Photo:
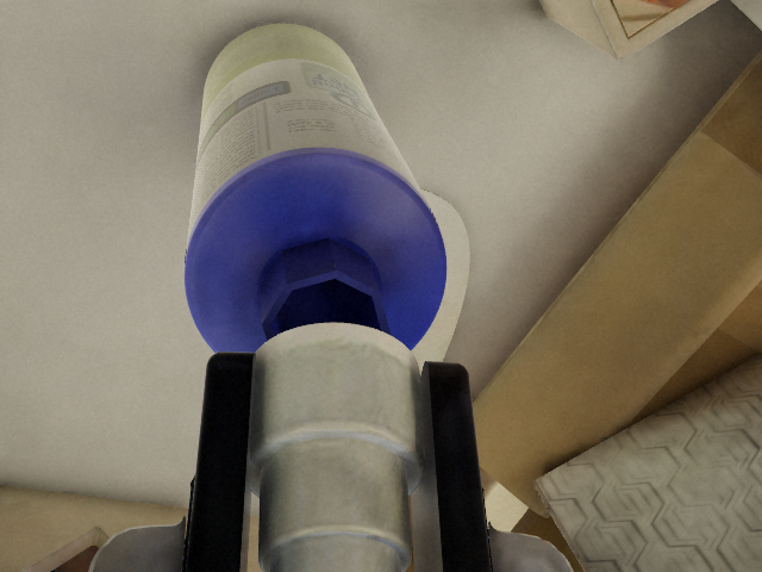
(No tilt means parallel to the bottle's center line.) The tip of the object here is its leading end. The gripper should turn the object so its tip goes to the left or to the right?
So the tip goes to the left.
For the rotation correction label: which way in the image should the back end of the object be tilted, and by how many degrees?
Right, 9°
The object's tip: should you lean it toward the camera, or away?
away
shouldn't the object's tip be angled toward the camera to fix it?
no
